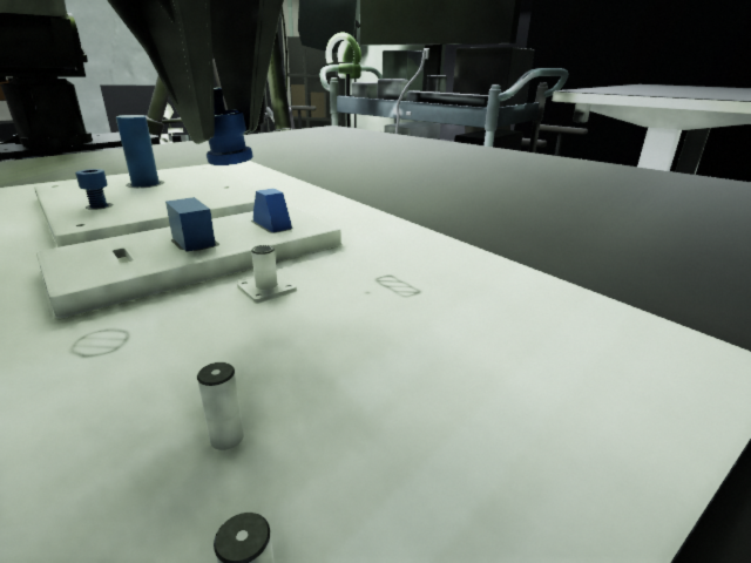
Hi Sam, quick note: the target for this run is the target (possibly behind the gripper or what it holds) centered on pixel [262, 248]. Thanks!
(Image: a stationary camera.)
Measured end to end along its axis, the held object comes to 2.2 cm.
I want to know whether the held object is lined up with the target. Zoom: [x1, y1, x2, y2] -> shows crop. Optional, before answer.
[140, 10, 440, 310]
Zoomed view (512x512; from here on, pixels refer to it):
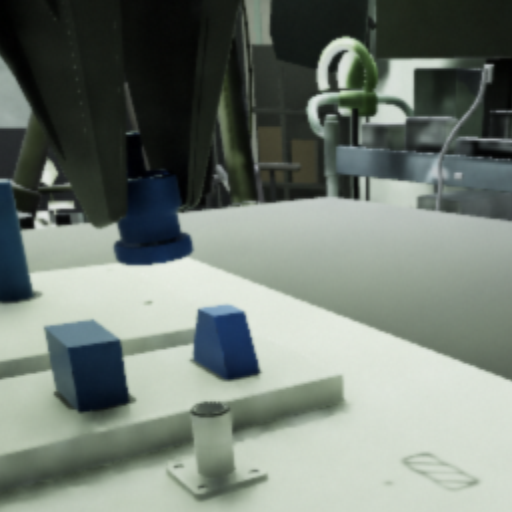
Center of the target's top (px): x=210, y=407
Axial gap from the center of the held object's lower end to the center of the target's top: 32.6 mm
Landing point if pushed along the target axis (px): x=175, y=412
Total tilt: 5°
